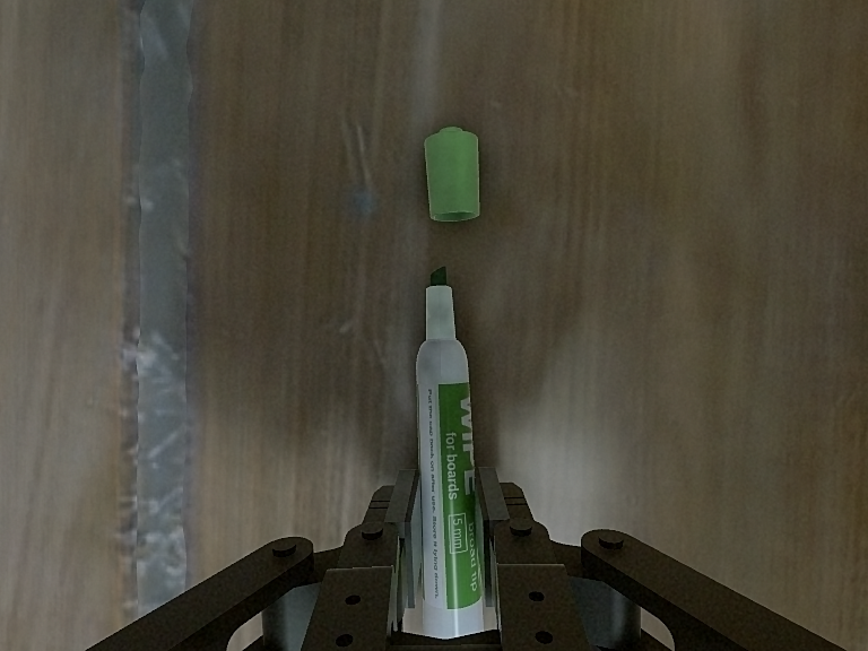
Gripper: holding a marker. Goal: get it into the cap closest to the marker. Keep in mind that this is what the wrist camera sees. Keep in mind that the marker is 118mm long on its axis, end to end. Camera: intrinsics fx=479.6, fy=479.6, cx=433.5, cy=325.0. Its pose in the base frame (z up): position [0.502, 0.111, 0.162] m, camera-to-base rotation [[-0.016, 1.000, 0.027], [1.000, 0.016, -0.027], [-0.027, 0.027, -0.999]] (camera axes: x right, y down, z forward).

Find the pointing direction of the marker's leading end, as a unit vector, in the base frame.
[-0.99, -0.06, -0.08]
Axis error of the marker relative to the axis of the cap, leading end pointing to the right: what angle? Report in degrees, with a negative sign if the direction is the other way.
0.5
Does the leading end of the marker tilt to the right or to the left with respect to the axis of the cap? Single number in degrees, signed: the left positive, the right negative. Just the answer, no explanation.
-0.5
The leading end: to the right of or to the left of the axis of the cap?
left
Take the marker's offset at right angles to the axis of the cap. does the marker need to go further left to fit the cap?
no
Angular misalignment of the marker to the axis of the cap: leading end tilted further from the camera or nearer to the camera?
further
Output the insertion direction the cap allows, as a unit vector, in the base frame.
[-1.00, -0.07, 0.00]
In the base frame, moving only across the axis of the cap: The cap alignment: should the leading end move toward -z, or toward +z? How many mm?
-z, 2 mm
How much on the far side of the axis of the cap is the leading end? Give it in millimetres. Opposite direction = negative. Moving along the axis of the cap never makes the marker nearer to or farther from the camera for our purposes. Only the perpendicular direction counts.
-2
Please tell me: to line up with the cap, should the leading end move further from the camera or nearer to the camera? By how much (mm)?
further, 2 mm
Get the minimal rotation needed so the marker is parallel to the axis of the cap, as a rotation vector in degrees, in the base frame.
[0, 5, 1]
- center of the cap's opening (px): (455, 216)
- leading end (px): (440, 266)
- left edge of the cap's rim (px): (433, 217)
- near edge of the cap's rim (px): (455, 211)
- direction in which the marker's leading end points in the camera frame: [-0.04, -1.00, 0.06]
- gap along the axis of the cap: 16 mm
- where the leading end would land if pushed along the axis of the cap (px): (437, 215)
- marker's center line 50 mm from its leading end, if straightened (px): (449, 424)
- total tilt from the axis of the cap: 4.6 degrees
